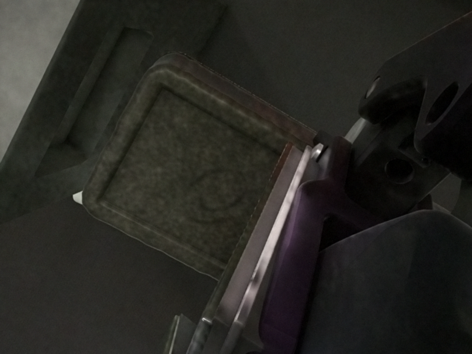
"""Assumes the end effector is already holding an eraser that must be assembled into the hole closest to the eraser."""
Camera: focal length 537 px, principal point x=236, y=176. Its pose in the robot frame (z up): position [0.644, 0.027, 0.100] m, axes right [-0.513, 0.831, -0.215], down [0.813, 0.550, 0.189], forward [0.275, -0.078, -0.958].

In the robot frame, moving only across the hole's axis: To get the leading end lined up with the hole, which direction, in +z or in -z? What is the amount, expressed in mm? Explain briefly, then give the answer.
Move down in the image ≈ -1.0 mm, along [0.95, 0.00, 0.30]
Move away from the camera ≈ 17.7 mm, along [0.30, 0.00, -0.95]
z: -1.0 × 0.3 + 17.7 × -0.95 = -17.1 mm
=> -z, 17.1 mm
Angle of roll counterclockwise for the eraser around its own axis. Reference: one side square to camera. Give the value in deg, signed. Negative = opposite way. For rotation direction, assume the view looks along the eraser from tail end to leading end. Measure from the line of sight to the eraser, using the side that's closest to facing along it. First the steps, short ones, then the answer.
Across its leading end, its midline runs from x=88, y=181 to x=155, y=56
Square to the camera, that would run from x=84, y=186 to x=156, y=56
So it's rolled about 17° counterclockwise
=> 17
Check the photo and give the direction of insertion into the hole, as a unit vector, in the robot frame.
[0.00, -1.00, 0.00]
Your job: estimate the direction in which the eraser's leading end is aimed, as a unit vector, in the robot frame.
[0.00, -0.96, 0.27]
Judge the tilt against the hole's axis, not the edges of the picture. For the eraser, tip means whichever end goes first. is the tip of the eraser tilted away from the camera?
no
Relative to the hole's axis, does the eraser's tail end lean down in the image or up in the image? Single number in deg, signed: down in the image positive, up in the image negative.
-5
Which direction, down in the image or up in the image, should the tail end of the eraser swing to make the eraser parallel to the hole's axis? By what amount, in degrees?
Down, 5°
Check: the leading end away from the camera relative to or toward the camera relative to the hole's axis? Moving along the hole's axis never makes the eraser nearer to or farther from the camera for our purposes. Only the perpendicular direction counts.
Toward
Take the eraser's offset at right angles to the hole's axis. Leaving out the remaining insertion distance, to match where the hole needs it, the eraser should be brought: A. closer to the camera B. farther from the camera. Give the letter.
B
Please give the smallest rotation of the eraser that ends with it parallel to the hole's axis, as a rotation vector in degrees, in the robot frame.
[16, 0, 0]
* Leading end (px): x=120, y=121
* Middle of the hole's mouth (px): x=97, y=102
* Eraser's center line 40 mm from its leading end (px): x=235, y=184
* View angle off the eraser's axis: 87°
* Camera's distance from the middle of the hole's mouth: 18.6 cm
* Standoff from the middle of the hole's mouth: 15.7 mm
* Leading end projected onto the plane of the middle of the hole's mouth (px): x=78, y=92
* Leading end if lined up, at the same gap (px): x=136, y=127
